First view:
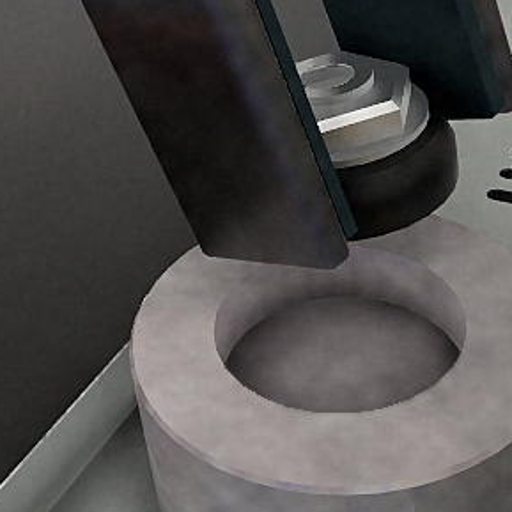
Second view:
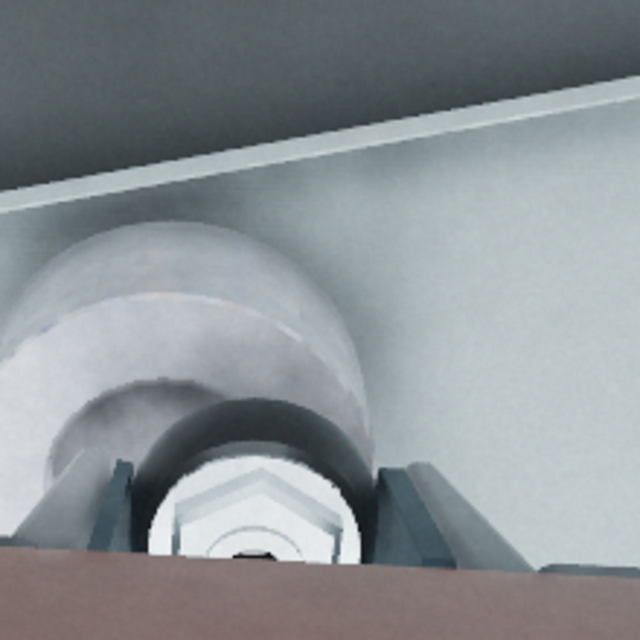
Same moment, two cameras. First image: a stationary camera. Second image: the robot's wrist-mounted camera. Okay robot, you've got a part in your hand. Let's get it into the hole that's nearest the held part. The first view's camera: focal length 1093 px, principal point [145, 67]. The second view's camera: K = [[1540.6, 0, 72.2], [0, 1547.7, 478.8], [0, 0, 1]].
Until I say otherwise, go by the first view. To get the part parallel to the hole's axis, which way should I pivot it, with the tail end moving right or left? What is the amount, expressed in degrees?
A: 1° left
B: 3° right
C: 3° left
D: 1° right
B
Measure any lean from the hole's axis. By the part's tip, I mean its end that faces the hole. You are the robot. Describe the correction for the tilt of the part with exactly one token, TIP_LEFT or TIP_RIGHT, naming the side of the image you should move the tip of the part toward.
TIP_LEFT
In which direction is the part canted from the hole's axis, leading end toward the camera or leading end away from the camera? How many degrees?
1° toward
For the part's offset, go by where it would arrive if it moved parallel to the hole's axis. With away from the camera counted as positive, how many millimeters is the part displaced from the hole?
11.9 mm
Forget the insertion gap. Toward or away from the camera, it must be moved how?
Toward the camera
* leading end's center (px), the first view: [342, 176]
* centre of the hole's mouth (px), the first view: [337, 321]
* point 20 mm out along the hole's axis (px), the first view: [324, 192]
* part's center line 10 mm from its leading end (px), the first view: [332, 110]
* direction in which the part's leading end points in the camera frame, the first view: [0.21, 0.89, 0.41]
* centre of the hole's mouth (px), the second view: [165, 489]
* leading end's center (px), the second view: [253, 512]
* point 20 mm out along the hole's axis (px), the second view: [160, 575]
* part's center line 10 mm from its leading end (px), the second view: [253, 553]
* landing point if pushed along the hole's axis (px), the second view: [250, 453]
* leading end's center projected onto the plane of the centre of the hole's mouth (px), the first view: [350, 263]
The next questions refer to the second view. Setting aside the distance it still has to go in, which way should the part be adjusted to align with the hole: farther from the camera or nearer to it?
Farther
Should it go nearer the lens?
No
